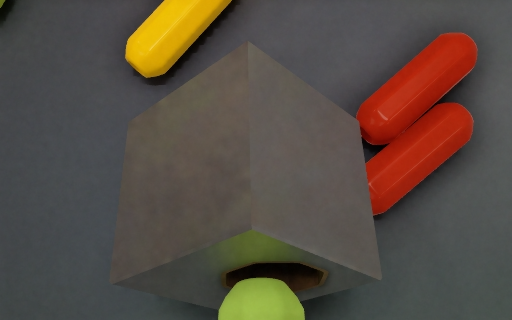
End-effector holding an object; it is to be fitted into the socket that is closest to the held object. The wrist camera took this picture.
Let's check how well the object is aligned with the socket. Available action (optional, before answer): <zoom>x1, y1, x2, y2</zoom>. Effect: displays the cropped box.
<zoom>200, 100, 420, 320</zoom>
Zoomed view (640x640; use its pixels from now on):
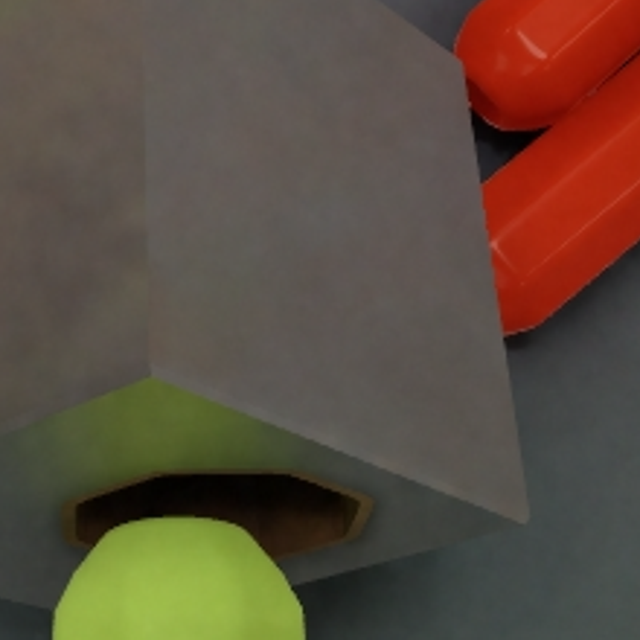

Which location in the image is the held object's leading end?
(176, 537)

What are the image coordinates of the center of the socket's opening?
(214, 521)

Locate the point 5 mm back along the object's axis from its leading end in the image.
(177, 604)

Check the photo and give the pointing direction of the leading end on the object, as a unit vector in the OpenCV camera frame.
[-0.01, -0.86, 0.51]

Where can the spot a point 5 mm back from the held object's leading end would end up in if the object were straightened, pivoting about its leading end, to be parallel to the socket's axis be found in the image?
(178, 604)

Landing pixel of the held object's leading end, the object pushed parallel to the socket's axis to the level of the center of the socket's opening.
(175, 520)

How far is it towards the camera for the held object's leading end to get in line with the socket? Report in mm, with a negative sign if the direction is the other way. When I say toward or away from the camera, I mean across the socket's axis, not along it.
-0.7

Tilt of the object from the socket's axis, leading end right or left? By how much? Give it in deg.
0.9° right
